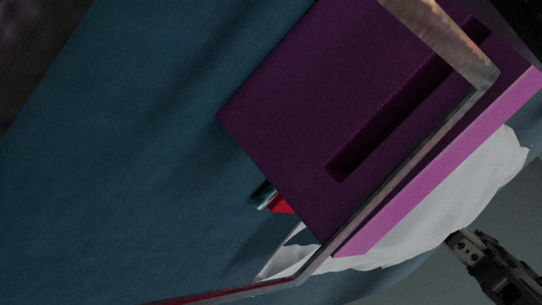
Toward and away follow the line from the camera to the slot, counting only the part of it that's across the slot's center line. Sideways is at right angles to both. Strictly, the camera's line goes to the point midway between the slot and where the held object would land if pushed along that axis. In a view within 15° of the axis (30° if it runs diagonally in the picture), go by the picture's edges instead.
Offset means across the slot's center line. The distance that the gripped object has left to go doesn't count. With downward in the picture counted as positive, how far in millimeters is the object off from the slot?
+30.7 mm
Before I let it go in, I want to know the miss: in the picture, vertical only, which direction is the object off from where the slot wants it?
Down
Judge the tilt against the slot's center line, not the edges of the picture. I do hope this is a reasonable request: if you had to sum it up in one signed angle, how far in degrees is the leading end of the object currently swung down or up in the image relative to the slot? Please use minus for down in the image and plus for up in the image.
+4°
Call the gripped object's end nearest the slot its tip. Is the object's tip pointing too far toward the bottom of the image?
No
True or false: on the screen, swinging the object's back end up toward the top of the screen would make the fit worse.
False
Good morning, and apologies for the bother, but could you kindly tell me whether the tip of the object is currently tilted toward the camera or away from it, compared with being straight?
Toward
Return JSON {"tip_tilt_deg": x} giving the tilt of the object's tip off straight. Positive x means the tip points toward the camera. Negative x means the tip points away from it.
{"tip_tilt_deg": 2}
